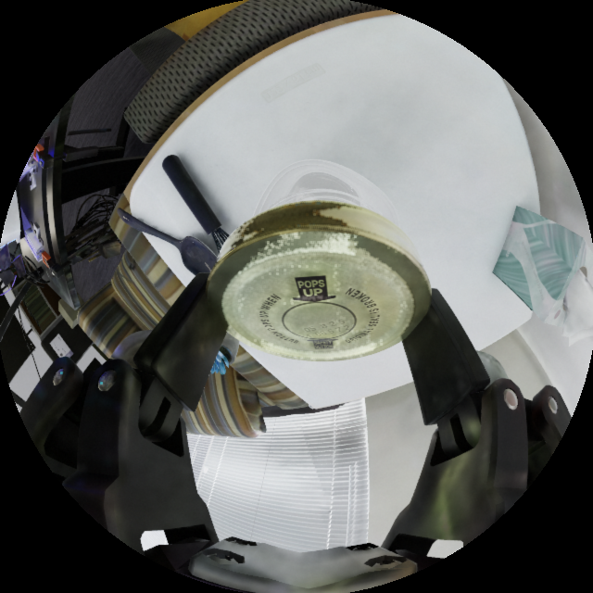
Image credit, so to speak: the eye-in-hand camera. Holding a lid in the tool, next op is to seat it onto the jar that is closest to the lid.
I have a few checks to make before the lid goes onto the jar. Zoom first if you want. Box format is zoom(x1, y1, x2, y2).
zoom(200, 190, 500, 490)
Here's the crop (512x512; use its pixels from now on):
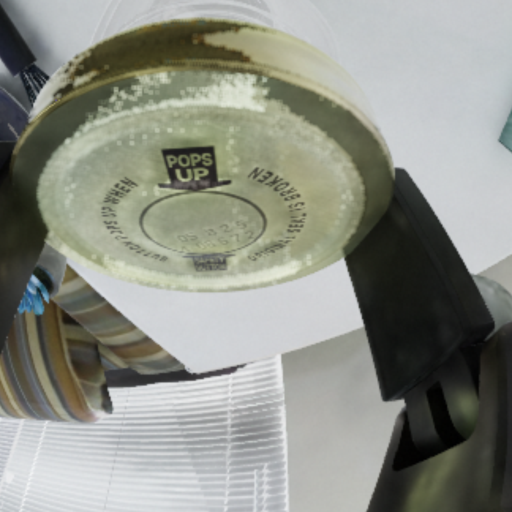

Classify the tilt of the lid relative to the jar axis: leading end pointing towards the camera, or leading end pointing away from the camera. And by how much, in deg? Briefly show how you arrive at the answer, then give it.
Leading end at (202, 179)
10 mm back along its center line: (201, 226)
If it were straight, that would be at (200, 213)
The difference has a component of 15.1 px away from the camera
At about 4.6 px/mm, that's 15.1 / 4.6 = 3.3 mm
Its tail end leans asin(3.3 / 10) = 19° that way, so its leading end points towards the camera
Answer: 19° towards

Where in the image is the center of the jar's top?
(209, 146)

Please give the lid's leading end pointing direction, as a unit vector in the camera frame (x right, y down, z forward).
[0.08, -0.80, 0.60]

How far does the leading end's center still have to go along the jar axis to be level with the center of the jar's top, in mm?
13.1 mm

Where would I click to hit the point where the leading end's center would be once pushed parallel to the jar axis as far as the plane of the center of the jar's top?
(203, 146)
